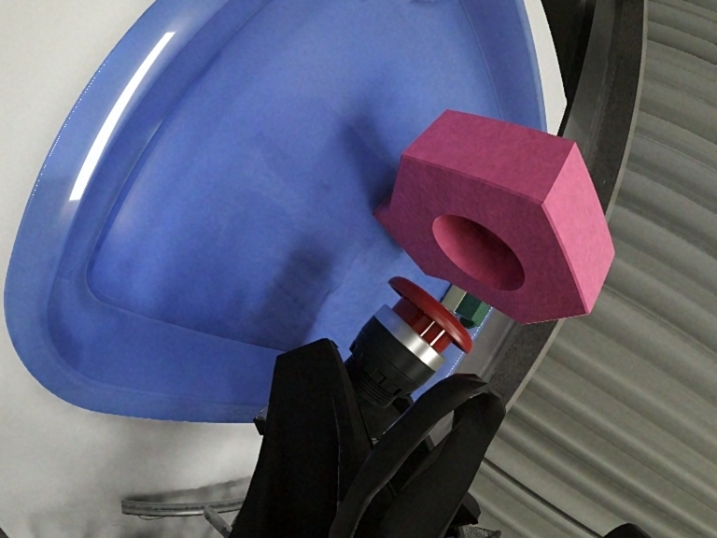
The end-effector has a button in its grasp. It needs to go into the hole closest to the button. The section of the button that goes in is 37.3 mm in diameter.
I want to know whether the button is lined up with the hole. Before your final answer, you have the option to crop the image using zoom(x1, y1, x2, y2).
zoom(310, 100, 660, 450)
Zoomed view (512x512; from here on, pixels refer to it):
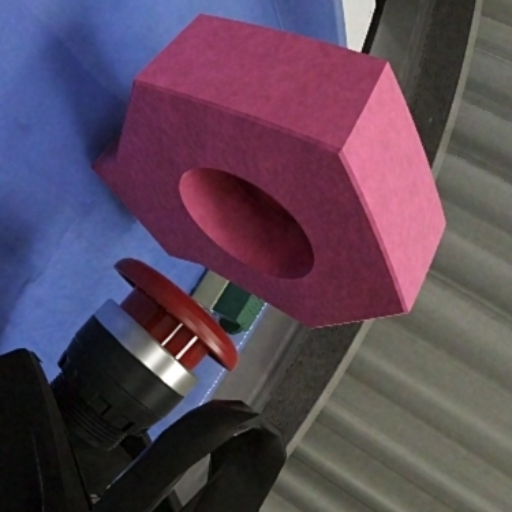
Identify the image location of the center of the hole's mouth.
(244,227)
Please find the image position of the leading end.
(189,299)
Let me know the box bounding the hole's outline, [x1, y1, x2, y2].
[179, 167, 314, 279]
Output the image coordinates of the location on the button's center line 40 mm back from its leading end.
(73,423)
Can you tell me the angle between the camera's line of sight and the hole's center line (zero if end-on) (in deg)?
64°
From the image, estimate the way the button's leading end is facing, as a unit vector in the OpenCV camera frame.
[0.67, -0.74, 0.02]
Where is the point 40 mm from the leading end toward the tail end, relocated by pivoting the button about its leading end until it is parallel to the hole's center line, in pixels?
(79,434)
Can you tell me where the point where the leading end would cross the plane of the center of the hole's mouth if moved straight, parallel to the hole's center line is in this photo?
(243,226)
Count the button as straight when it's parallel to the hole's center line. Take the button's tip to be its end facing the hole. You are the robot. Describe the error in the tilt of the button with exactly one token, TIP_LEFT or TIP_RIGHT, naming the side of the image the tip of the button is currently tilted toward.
TIP_RIGHT
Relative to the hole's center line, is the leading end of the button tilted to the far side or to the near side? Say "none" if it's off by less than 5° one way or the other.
Near side
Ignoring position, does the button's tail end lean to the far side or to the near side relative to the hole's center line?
Far side
